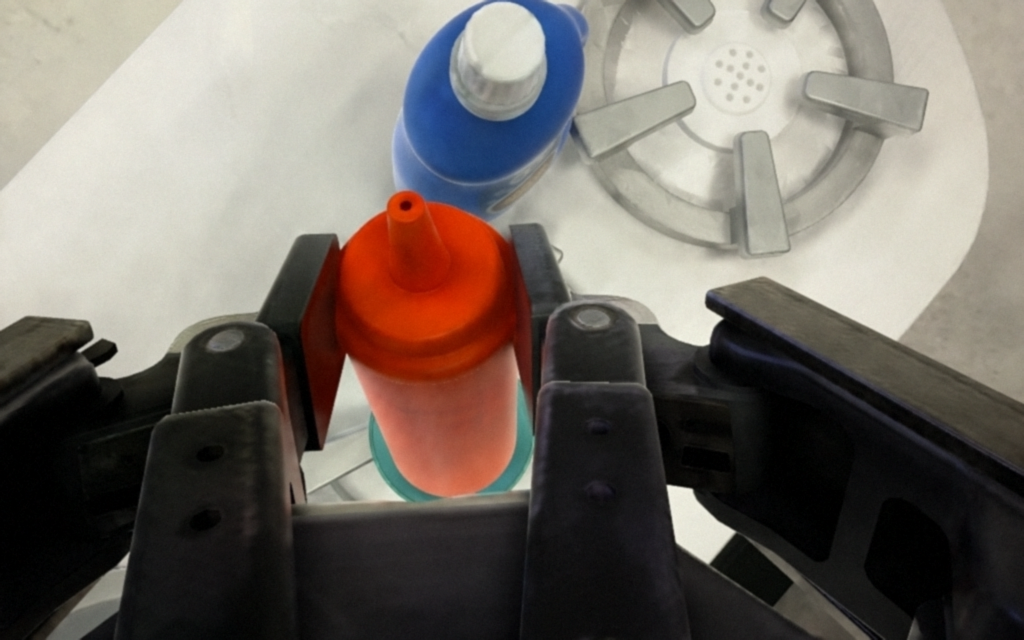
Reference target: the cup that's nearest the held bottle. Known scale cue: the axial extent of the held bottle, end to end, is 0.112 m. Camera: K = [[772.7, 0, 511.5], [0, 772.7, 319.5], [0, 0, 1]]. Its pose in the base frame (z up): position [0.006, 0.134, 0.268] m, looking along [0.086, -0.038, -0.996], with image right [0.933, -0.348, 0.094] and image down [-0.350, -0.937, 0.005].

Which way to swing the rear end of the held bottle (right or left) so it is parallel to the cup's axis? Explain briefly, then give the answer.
Leading end at [453, 435]
50 mm back along its center line: [439, 365]
If it were straight, that would be at [457, 471]
The difference has a component of 17.6 px left
At about 4.66 px/mm, that's 17.6 / 4.66 = 3.8 mm
Its rear end leans asin(3.8 / 50) = 4° that way, so its leading end points right
Answer: right
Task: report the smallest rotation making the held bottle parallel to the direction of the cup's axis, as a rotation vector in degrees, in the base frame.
[26, -5, 0]
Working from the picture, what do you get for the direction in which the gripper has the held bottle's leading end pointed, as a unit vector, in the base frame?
[-0.09, -0.44, -0.89]
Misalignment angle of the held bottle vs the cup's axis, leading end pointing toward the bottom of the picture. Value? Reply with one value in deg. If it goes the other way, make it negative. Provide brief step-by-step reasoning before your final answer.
Leading end at [453, 435]
50 mm back along its center line: [439, 365]
If it were straight, that would be at [457, 471]
The difference has a component of 103.5 px toward the top of the picture
At about 4.64 px/mm, that's 103.5 / 4.64 = 22.3 mm
Its rear end leans asin(22.3 / 50) = 26° that way, so its leading end points toward the bottom of the picture
Answer: 26
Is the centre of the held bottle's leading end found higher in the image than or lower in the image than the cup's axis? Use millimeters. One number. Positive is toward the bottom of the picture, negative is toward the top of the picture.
-0.4
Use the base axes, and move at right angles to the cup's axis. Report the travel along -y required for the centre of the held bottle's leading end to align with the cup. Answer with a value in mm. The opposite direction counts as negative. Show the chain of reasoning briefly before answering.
Move right ≈ 0.3 mm, along [0.94, -0.35, 0.00]
Move toward the bottom of the picture ≈ 0.4 mm, along [-0.35, -0.94, 0.00]
y: 0.3 × -0.35 + 0.4 × -0.94 = -0.5 mm
Answer: 0.5
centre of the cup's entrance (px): [453, 430]
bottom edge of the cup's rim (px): [453, 510]
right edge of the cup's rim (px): [532, 429]
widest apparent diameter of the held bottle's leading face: 127 px
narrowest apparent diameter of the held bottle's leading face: 121 px
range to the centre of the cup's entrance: 22.8 cm
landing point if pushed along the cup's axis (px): [452, 429]
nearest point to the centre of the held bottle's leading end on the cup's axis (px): [454, 436]
